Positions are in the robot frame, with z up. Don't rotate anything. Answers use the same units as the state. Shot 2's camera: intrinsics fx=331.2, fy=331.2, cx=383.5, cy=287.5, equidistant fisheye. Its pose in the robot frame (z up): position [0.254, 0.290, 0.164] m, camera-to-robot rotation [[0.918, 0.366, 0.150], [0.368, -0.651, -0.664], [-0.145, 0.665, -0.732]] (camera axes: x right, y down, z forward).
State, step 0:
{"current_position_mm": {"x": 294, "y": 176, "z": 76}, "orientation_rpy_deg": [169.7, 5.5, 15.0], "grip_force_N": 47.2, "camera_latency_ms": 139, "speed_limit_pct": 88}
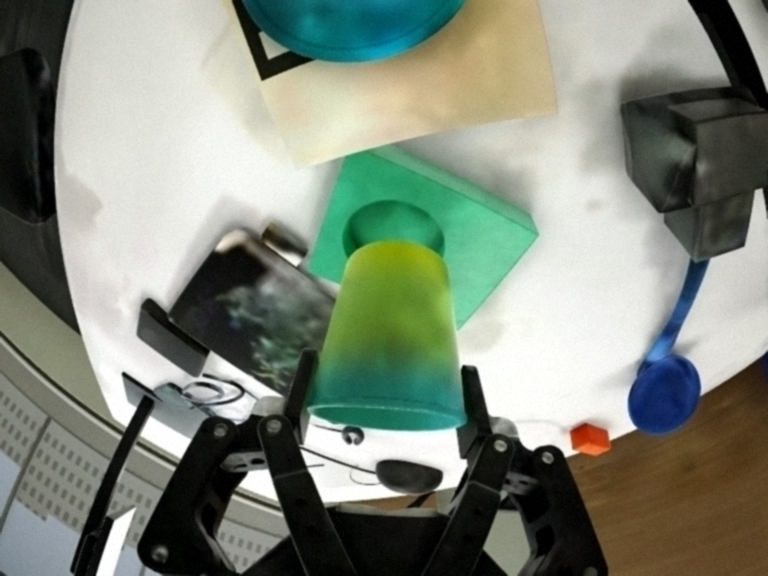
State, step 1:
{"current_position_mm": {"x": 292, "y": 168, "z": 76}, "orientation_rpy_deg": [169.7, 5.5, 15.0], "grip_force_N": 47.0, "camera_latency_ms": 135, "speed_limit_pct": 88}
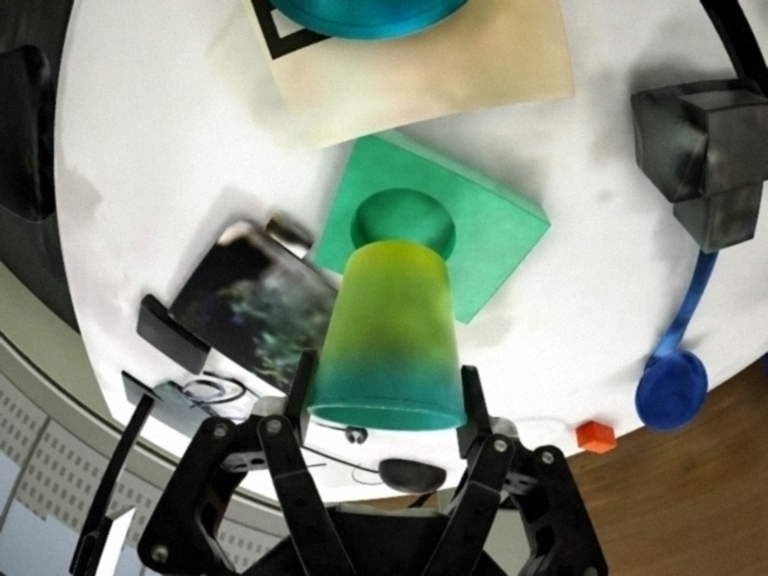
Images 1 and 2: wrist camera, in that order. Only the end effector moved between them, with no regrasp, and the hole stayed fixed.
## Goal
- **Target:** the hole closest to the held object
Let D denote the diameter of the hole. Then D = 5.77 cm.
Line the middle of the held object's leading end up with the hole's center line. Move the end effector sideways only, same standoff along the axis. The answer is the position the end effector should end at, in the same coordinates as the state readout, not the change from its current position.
{"x": 289, "y": 175, "z": 76}
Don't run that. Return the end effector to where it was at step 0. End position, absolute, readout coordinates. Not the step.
{"x": 294, "y": 176, "z": 76}
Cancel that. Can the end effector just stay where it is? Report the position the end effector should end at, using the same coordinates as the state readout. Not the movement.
{"x": 292, "y": 168, "z": 76}
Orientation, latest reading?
[169.7, 5.5, 15.0]
